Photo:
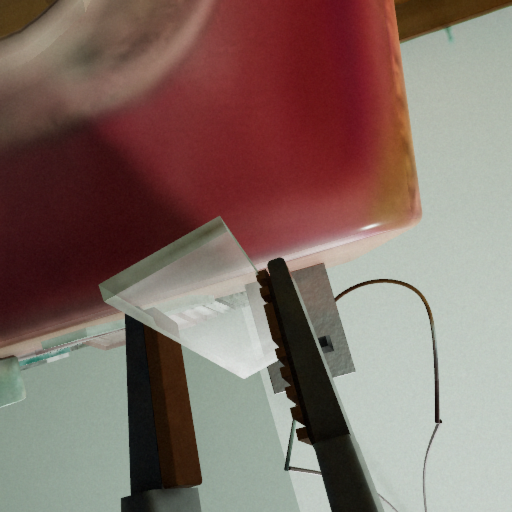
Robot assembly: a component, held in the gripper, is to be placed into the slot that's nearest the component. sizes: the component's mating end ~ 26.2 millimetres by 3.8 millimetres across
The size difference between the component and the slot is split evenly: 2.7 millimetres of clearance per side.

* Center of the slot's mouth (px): (304, 350)
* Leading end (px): (273, 356)
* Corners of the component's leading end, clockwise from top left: (239, 369), (302, 334), (307, 344), (244, 379)
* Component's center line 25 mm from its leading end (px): (255, 341)
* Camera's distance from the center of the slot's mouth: 26.9 cm
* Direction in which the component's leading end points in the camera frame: [0.26, 0.38, 0.89]
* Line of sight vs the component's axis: 17 deg

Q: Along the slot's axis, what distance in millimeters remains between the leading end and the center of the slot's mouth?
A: Hard to tell from nearly end-on: about 92 to 120 mm. A look from the side would settle it.
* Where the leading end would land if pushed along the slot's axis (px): (272, 333)
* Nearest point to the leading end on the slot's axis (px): (324, 383)

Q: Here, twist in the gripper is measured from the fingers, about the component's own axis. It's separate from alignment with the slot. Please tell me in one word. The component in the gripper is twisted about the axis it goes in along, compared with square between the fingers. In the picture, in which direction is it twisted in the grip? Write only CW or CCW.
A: CCW

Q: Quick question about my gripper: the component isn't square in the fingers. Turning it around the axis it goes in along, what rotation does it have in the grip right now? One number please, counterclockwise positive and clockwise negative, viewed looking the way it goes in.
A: 12°

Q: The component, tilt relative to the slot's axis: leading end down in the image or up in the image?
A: Down

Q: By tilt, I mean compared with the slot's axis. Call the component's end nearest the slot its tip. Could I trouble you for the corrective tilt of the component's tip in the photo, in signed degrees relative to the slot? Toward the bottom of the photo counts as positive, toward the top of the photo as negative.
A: -18°

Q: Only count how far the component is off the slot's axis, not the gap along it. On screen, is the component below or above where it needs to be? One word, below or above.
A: above

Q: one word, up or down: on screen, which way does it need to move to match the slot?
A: down

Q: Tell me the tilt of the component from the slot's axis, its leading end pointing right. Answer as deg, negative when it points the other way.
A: 13

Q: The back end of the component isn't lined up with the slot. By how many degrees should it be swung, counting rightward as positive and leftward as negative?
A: +13°

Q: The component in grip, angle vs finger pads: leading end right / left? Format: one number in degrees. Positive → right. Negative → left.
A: 0

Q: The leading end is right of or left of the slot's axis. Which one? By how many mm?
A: 18.1 mm left

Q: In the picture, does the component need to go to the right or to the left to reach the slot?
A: It needs to go to the right.

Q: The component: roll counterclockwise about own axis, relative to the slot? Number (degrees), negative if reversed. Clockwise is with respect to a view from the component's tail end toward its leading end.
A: 13

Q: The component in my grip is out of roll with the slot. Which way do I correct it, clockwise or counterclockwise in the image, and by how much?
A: Clockwise, by 13°.
